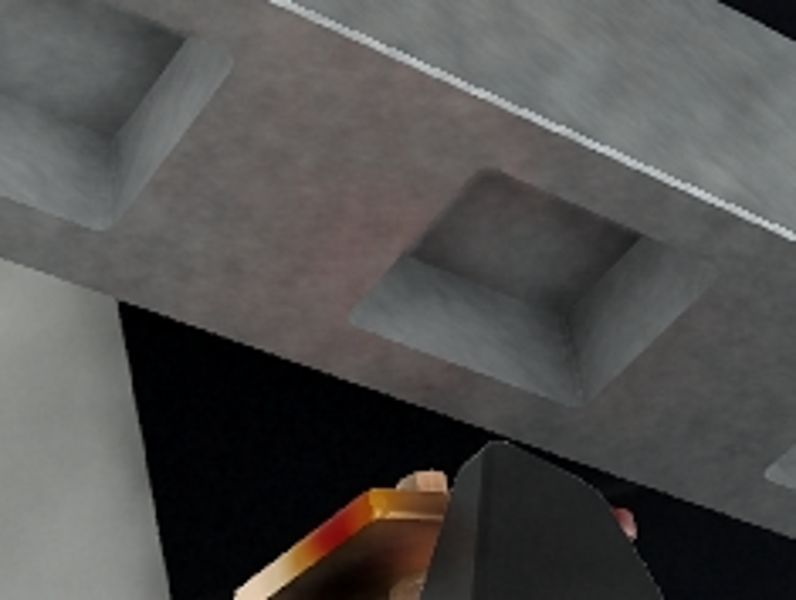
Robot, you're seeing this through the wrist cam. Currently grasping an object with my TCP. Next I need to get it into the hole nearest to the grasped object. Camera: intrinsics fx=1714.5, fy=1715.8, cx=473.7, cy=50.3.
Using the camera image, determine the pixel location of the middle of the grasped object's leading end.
[421, 481]

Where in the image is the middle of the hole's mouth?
[535, 295]

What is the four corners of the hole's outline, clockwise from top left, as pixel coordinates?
[482, 163], [726, 270], [580, 410], [341, 321]

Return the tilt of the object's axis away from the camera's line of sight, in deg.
68.3

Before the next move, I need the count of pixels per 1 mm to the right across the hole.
11.6

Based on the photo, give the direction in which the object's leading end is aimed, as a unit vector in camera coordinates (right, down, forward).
[-0.20, -0.79, 0.57]

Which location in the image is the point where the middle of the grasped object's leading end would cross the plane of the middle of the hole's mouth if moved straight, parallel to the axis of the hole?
[403, 316]

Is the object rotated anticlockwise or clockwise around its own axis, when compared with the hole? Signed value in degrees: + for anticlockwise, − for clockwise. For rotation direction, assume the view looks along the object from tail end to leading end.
1.0

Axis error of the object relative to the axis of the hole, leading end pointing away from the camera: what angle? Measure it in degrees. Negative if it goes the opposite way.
-14.9

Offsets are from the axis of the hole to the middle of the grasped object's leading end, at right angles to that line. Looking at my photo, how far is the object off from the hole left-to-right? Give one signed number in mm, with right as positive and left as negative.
-11 mm

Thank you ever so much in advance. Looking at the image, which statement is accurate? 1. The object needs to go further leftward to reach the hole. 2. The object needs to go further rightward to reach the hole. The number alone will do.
2

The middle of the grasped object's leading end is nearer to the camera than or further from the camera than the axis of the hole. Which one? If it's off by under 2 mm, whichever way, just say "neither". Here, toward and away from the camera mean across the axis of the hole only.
neither
